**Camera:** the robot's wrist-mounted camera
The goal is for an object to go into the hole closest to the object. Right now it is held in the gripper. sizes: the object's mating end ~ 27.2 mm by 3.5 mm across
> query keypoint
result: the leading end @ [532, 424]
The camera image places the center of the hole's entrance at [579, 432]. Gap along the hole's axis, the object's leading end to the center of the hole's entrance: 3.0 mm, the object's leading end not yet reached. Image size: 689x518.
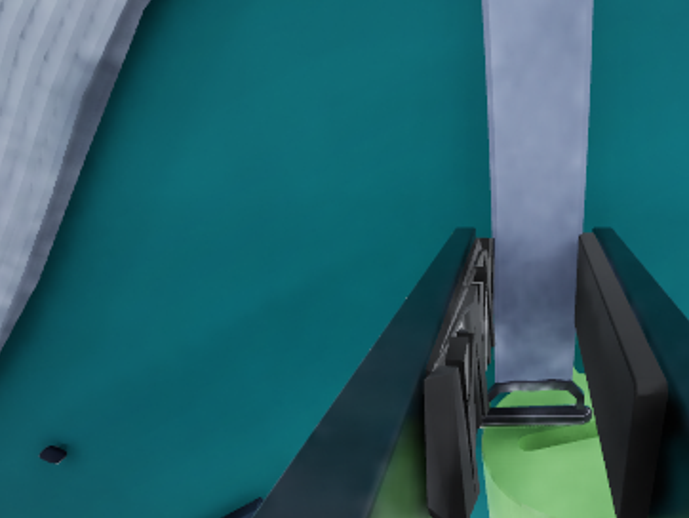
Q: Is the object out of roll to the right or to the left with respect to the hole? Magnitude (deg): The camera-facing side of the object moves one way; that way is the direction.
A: 13 degrees left
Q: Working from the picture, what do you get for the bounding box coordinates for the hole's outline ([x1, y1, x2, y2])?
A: [519, 415, 637, 450]
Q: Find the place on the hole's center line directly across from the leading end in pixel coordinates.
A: [579, 422]
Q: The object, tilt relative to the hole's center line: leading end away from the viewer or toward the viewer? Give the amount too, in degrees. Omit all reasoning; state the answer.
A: 1 degree toward
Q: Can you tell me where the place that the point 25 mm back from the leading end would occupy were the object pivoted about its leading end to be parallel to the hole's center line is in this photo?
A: [527, 330]
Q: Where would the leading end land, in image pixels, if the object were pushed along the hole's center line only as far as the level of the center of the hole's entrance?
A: [533, 434]
